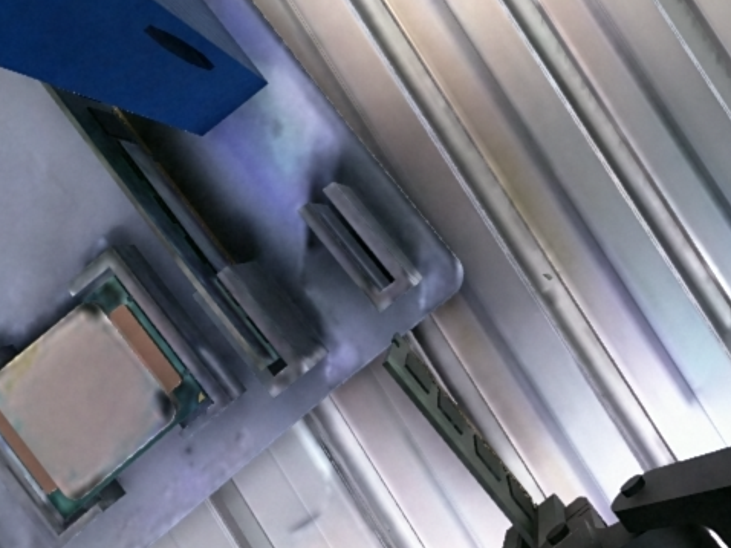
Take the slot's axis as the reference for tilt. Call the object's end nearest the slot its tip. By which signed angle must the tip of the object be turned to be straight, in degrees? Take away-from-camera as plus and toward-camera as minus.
+3°
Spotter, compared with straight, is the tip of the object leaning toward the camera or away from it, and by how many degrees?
Toward the camera, 3°
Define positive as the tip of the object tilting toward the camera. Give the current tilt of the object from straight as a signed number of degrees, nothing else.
3
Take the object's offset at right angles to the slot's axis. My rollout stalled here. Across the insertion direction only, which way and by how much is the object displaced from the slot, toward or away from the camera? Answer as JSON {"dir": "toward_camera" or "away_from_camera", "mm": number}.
{"dir": "away_from_camera", "mm": 20}
